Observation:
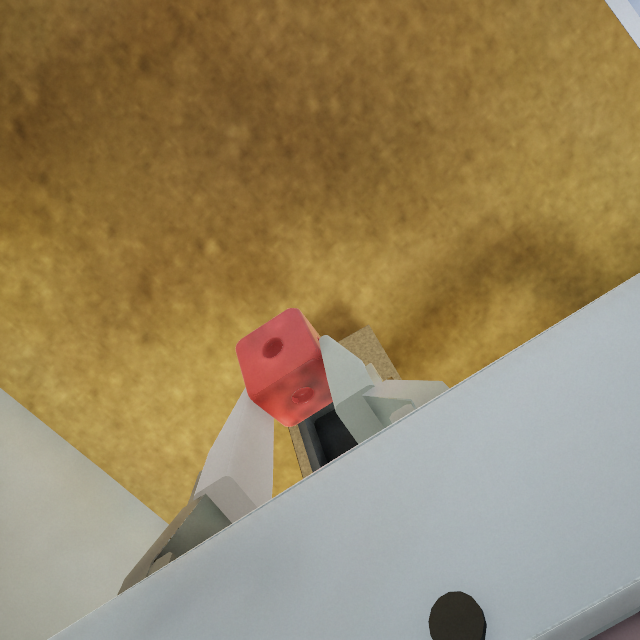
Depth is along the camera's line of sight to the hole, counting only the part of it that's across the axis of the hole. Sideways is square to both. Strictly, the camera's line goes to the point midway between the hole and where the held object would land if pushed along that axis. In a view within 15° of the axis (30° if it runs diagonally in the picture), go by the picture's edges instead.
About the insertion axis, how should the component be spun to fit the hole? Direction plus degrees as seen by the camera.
CW 2.9°

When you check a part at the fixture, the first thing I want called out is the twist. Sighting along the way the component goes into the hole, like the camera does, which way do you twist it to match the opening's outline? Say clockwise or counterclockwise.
clockwise

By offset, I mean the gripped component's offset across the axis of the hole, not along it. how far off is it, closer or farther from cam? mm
farther, 4.8 mm
